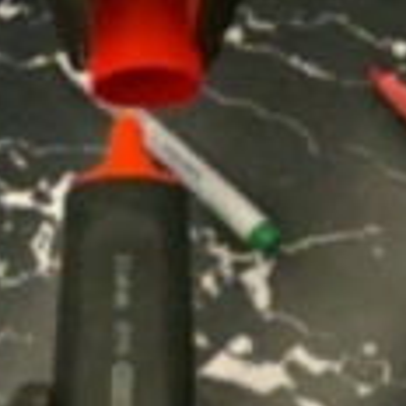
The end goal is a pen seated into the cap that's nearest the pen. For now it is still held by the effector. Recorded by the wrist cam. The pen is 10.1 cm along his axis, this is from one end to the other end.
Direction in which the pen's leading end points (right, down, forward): [0.02, -0.82, 0.58]
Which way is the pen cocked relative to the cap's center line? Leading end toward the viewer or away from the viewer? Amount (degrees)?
Away, 10°
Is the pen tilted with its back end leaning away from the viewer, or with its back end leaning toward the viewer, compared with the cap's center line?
Toward
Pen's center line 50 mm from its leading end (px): [124, 287]
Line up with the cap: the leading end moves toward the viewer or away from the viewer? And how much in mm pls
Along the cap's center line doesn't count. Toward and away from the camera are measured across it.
Toward, 2 mm
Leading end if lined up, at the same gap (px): [145, 108]
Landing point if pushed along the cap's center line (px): [127, 93]
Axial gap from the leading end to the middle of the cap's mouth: 6 mm
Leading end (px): [127, 113]
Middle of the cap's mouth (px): [145, 88]
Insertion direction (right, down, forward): [0.01, -0.90, 0.43]
